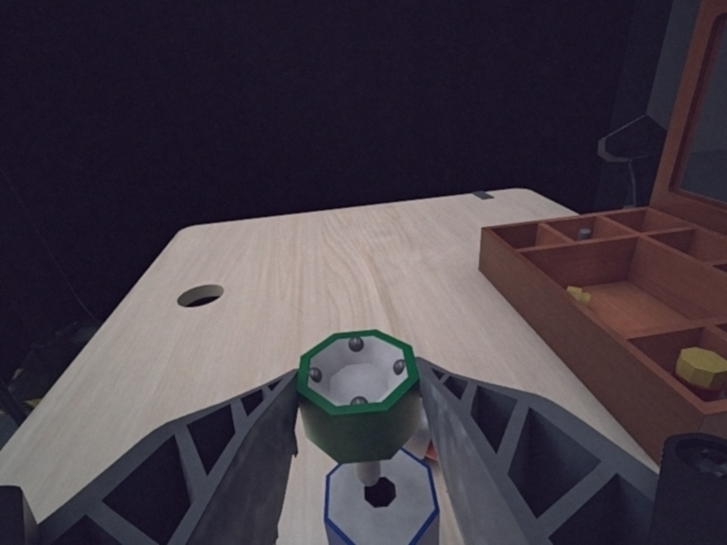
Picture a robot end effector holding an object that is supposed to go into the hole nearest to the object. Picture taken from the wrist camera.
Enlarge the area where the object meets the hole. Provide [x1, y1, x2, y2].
[280, 395, 430, 545]
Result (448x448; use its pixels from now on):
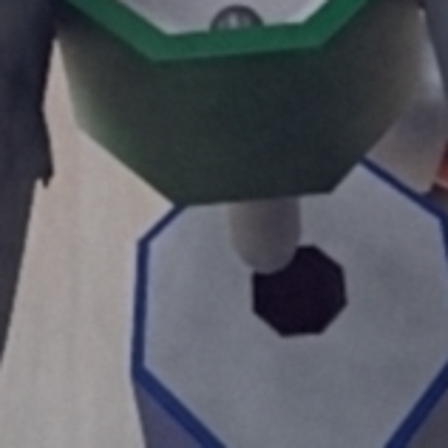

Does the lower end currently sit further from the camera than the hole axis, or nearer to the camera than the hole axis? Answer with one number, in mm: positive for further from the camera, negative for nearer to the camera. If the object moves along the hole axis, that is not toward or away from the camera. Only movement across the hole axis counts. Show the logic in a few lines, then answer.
Lower end at [267, 248], hole at [299, 289]
Gap along the axis ≈ 10.3 mm
Pushed straight in, it lands at [274, 309]
Its miss has a component of 17.5 px nearer to the camera
Scale that way ≈ 8.97 px/mm
Offset = 17.5 / 8.97 = 2.0 mm
So: -2.0

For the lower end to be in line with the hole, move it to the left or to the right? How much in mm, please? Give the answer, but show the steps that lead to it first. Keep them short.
Lower end at [267, 248], hole at [299, 289]
Gap along the axis ≈ 10.3 mm
Pushed straight in, it lands at [274, 309]
Its miss has a component of 27.0 px to the left
Scale that way ≈ 9.29 px/mm
Offset = 27.0 / 9.29 = 2.9 mm
So: 2.9 mm right

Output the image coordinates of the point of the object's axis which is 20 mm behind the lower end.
[252, 115]

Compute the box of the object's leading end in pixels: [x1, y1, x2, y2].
[235, 219, 299, 278]

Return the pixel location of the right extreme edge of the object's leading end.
[298, 244]

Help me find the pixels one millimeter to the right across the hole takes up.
9.2

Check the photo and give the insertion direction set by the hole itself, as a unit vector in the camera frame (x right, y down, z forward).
[0.08, 0.89, 0.46]

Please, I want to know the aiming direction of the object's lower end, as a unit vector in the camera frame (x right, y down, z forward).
[0.08, 0.88, 0.47]

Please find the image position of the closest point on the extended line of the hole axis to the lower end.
[293, 228]

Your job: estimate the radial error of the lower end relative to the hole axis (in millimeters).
3.5
